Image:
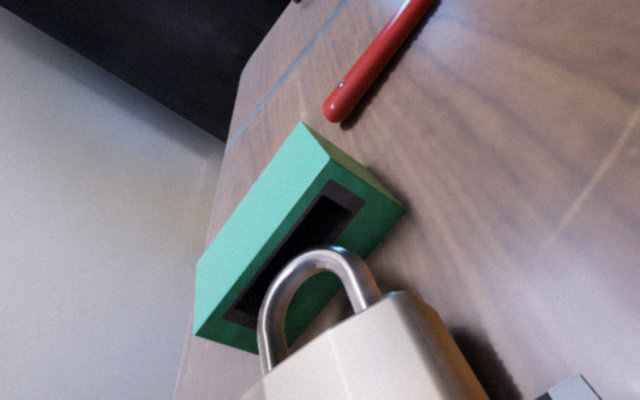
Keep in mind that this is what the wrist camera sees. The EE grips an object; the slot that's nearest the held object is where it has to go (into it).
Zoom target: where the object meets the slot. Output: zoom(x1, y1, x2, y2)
zoom(130, 80, 450, 400)
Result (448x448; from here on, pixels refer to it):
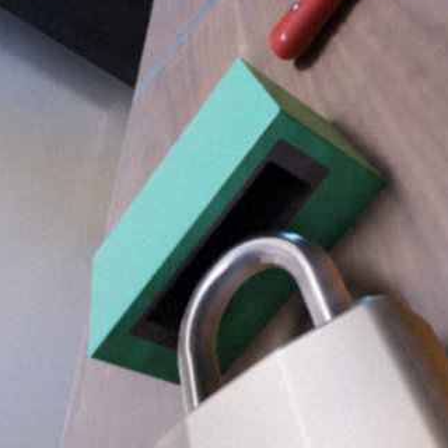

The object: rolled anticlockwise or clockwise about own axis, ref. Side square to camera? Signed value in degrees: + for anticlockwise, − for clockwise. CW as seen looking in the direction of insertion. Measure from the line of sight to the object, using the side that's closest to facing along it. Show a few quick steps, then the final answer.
Across its leading end, its midline runs from (209, 270) to (260, 229)
Square to the camera, that would run from (200, 261) to (267, 240)
So it's rolled about 30° anticlockwise
Final answer: 30

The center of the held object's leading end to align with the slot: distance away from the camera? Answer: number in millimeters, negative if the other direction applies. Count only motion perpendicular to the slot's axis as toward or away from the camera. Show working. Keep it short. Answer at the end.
Leading end at (234, 250), slot at (226, 254)
Gap along the axis ≈ 2.2 mm
Pushed straight in, it lands at (231, 244)
Its miss has a component of 7.5 px nearer to the camera
Scale that way ≈ 3.79 px/mm
Offset = 7.5 / 3.79 = 2.0 mm
Final answer: 2.0

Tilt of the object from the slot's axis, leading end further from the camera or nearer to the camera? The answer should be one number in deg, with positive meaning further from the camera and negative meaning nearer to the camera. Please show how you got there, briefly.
Leading end at (234, 250)
30 mm back along its center line: (274, 384)
If it were straight, that would be at (273, 362)
The difference has a component of 23.3 px further from the camera
At about 4.19 px/mm, that's 23.3 / 4.19 = 5.6 mm
Its back end leans asin(5.6 / 30) = 11° that way, so its leading end points nearer to the camera
Final answer: -11

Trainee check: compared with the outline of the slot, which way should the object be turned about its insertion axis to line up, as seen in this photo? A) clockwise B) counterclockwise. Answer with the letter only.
B
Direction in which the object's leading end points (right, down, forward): [-0.26, -0.61, 0.75]
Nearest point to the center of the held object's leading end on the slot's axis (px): (228, 260)
